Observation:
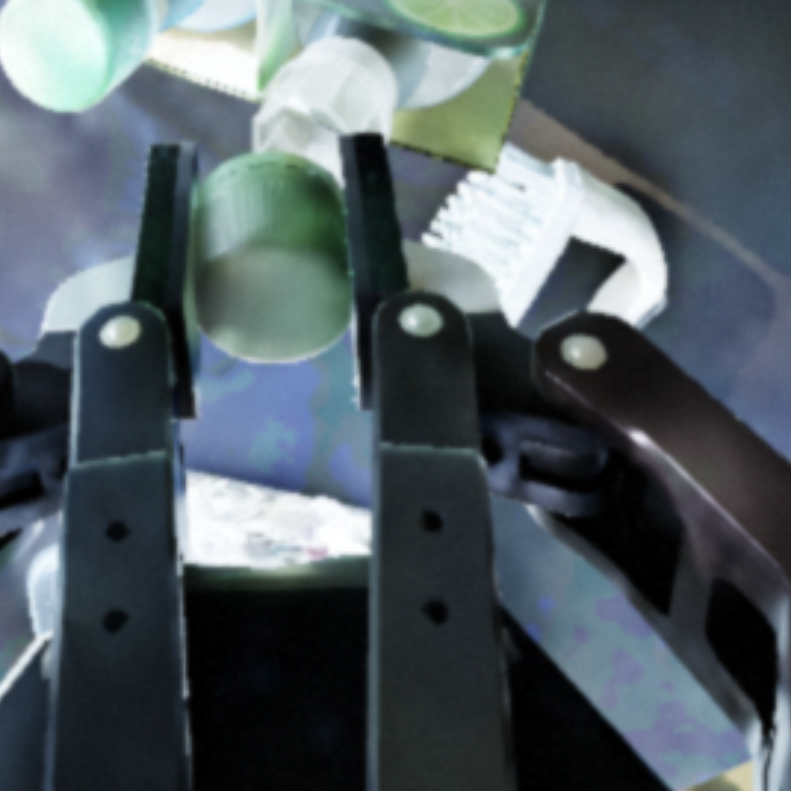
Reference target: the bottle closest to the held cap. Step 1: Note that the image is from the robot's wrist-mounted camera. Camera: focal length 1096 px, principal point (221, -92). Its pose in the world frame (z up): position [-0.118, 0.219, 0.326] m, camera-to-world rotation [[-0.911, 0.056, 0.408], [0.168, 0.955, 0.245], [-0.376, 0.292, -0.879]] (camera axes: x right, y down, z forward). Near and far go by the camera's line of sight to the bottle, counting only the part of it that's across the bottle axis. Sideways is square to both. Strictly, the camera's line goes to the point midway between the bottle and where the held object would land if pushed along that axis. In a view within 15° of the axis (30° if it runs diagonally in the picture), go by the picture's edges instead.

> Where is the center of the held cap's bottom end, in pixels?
(271, 211)

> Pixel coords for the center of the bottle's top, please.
(304, 150)

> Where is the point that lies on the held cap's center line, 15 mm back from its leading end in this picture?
(273, 280)

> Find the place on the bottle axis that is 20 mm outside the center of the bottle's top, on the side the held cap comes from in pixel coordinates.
(265, 211)

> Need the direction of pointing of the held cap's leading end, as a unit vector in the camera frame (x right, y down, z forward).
[0.03, -0.44, 0.90]

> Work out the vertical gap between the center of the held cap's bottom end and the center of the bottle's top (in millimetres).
16.0 mm

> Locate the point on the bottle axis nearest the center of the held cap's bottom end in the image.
(274, 198)

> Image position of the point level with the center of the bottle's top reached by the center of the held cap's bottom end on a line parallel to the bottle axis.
(302, 162)

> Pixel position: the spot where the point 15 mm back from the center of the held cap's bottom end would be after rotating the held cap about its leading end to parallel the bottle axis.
(237, 265)

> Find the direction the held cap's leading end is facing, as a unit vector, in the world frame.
[0.32, -0.19, -0.93]

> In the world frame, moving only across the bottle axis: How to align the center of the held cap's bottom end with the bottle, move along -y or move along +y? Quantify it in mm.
-y, 2.5 mm

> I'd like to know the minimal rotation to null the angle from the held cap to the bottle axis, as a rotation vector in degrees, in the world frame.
[11, 19, 0]

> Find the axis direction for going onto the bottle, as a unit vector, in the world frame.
[0.00, 0.00, -1.00]
